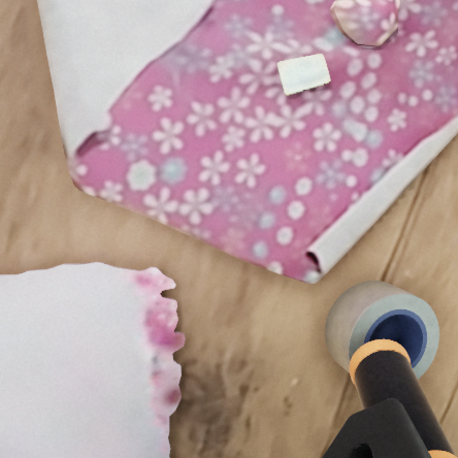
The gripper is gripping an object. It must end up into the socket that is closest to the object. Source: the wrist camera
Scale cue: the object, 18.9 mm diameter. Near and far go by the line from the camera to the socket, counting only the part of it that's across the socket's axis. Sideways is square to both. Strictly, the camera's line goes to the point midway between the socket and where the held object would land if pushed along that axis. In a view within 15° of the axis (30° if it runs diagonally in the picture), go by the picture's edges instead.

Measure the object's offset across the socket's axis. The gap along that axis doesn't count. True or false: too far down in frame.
True

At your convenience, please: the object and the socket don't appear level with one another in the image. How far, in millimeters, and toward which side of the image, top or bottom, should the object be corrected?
Toward the top, 8.5 mm

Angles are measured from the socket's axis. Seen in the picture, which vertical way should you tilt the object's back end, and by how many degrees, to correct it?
Up, 17°

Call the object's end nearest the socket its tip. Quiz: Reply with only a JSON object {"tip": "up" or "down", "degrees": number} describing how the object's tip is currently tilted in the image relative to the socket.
{"tip": "up", "degrees": 17}

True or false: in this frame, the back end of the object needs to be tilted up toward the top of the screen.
True

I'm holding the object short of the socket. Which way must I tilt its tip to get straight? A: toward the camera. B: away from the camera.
A

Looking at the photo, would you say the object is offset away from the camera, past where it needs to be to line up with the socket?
No

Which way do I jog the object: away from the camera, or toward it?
away
